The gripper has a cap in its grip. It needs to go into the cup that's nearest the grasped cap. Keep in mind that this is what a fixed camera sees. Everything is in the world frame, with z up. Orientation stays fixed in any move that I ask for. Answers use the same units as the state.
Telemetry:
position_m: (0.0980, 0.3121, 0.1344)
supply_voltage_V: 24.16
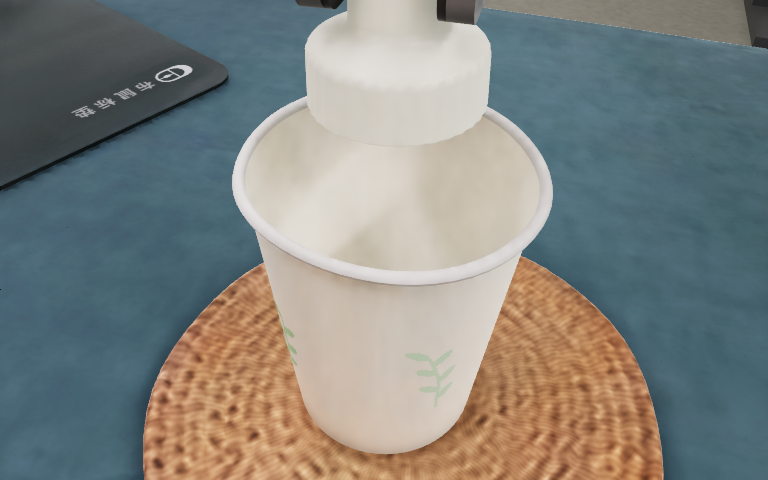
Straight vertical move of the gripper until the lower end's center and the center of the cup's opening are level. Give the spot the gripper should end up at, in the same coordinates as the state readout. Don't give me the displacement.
(0.0980, 0.3121, 0.1200)
